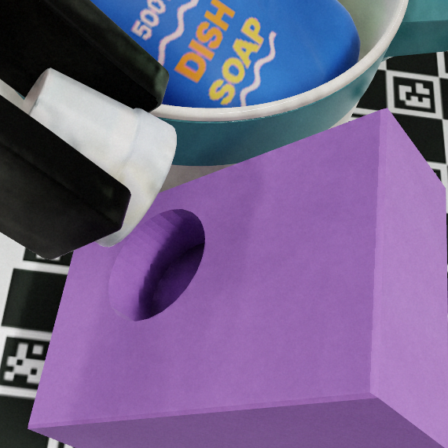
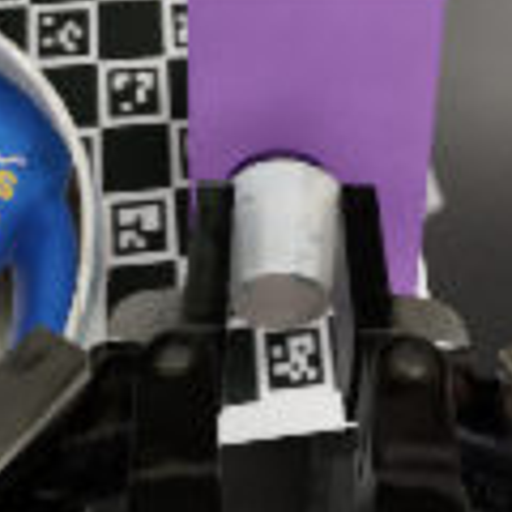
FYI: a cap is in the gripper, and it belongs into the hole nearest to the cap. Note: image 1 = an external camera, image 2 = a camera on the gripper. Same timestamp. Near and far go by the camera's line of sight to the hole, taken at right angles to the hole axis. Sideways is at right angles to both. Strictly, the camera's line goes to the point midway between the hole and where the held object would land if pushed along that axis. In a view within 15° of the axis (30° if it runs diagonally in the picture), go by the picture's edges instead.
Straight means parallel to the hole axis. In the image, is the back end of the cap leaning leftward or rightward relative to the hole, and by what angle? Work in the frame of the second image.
Leftward, 6.0°
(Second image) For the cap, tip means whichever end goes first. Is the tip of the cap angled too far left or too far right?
Too far right
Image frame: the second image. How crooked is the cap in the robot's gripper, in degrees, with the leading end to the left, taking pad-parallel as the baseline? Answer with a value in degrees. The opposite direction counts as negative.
-0.6
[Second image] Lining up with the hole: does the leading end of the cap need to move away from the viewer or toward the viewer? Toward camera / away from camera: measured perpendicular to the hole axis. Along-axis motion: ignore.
away
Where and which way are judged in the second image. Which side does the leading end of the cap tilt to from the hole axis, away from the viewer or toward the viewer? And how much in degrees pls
toward, 15.0°
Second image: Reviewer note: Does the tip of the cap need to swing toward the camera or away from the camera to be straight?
The tip needs to swing 15.0° away from the camera.
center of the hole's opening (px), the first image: (154, 263)
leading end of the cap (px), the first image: (138, 187)
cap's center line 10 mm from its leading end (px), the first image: (91, 159)
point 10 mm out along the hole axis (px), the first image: (122, 240)
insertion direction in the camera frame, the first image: [0.65, 0.43, 0.63]
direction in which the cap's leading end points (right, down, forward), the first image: [0.81, 0.43, 0.40]
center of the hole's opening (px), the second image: (278, 200)
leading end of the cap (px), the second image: (282, 199)
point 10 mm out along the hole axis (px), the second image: (281, 226)
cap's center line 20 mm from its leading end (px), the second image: (281, 284)
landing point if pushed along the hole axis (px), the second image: (276, 144)
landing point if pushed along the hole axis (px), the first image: (209, 244)
